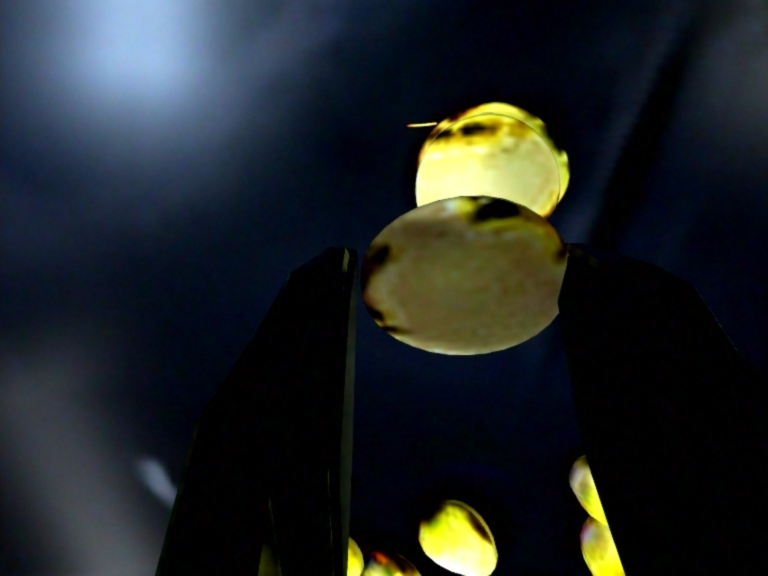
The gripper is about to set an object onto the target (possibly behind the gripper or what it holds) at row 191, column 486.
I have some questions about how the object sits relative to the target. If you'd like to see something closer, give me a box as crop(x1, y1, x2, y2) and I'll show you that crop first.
crop(240, 50, 660, 470)
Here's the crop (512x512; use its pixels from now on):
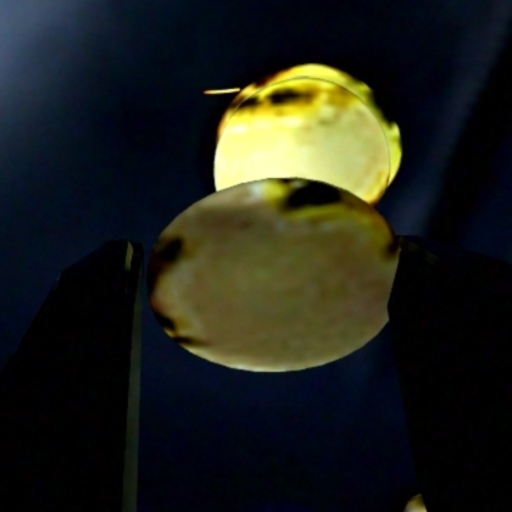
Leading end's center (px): (275, 275)
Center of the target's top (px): (300, 171)
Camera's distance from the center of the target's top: 16.0 cm
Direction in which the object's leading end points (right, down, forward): [0.09, -0.65, 0.75]
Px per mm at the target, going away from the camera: 4.8
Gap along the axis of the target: 0.053 m
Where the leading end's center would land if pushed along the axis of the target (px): (271, 146)
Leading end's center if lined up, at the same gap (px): (317, 309)

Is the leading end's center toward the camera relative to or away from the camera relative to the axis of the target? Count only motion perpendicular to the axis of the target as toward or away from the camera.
Toward

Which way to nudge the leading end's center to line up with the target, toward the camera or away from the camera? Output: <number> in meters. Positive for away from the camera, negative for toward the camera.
+0.006

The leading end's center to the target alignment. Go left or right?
Right

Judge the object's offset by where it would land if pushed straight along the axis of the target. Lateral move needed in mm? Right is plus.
5 mm

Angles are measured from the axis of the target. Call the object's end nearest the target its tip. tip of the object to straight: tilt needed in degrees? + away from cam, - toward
+12°
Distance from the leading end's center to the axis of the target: 0.008 m
